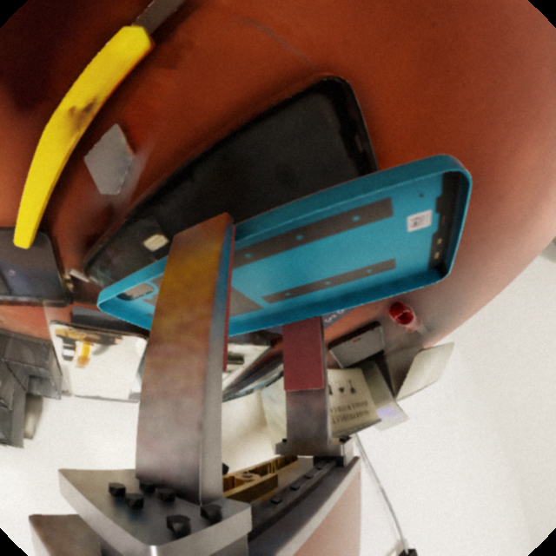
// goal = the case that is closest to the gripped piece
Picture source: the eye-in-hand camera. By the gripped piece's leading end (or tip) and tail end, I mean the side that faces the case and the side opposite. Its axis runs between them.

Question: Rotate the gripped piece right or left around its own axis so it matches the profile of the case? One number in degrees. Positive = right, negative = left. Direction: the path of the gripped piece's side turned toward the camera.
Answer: -1
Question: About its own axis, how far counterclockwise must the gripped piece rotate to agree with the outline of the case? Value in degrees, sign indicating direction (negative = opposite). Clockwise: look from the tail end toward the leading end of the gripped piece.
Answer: 1
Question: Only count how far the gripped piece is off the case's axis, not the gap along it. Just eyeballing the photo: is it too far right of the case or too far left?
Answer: It's too far right.
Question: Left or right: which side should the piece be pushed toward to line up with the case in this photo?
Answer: left
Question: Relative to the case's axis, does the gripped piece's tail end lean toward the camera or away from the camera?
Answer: Away
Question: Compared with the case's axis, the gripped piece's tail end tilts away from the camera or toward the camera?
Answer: Away
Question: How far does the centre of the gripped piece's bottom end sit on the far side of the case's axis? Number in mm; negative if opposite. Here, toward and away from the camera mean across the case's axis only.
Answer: 6
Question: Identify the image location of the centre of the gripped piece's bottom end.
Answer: (266, 278)
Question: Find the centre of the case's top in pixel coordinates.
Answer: (227, 227)
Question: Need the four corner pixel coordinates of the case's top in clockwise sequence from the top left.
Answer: (74, 273), (344, 65), (387, 196), (172, 324)
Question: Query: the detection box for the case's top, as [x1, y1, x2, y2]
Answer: [74, 65, 387, 324]
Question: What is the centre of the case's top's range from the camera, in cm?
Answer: 13.3 cm
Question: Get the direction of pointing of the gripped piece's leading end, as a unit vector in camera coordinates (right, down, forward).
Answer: [-0.08, -0.87, 0.49]
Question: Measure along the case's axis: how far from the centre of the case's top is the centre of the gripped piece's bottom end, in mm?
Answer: 34 mm
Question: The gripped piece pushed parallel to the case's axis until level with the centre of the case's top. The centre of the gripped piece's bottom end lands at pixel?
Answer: (250, 230)
